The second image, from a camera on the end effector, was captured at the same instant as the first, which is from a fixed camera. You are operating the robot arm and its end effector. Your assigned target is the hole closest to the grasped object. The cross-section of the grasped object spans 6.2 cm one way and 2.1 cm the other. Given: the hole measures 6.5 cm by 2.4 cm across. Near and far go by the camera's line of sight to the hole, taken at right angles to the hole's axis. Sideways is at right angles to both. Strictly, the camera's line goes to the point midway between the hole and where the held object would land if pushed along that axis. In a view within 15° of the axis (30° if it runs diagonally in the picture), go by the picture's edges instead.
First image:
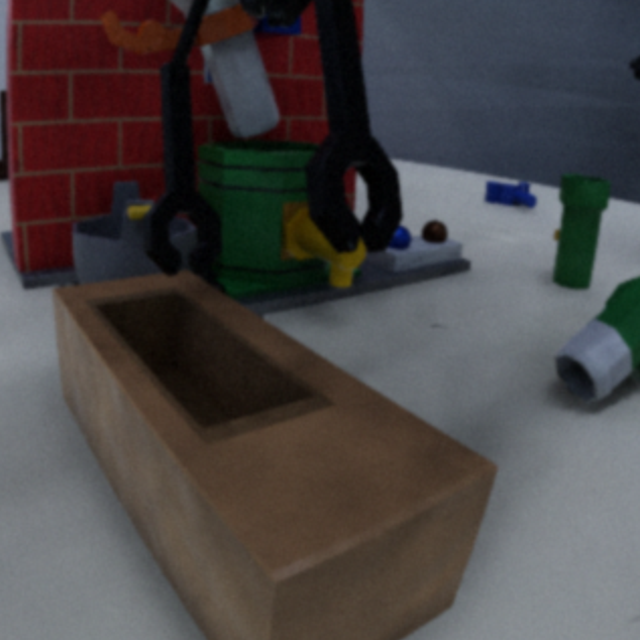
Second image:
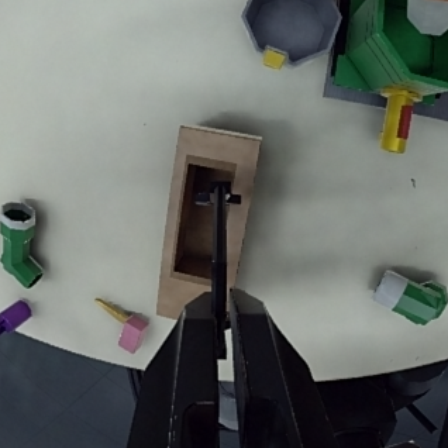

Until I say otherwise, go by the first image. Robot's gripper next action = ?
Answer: Swing the grasped object's back end 5° right and 20° toward the camera, pivoting on its leading end. Roll it 8° clockwise, as seen from its back end. Shift the grasped object 16 mm left and 2 mm away from the camera. Then push it straight in.
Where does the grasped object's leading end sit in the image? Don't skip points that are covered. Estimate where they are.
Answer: (258, 266)
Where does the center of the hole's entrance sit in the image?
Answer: (186, 344)
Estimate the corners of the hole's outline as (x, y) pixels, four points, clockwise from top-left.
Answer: (95, 305), (176, 292), (314, 396), (202, 428)
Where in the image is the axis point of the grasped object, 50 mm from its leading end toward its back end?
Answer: (241, 46)
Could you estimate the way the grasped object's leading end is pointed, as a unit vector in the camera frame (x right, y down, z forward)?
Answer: [0.07, 0.99, -0.09]
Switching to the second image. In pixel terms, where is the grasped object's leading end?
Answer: (216, 258)
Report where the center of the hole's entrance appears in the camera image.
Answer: (201, 224)
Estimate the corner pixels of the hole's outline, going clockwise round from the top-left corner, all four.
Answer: (188, 163), (232, 171), (214, 280), (173, 271)
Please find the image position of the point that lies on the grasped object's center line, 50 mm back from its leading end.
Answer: (217, 271)
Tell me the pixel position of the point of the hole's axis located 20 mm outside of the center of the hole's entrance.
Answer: (193, 237)
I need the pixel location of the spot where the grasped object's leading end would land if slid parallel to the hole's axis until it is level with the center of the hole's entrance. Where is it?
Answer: (221, 244)
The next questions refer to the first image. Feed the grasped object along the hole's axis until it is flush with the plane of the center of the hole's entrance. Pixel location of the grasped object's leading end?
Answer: (255, 349)
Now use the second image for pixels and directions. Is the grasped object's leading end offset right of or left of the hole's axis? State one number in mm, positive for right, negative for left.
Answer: 15
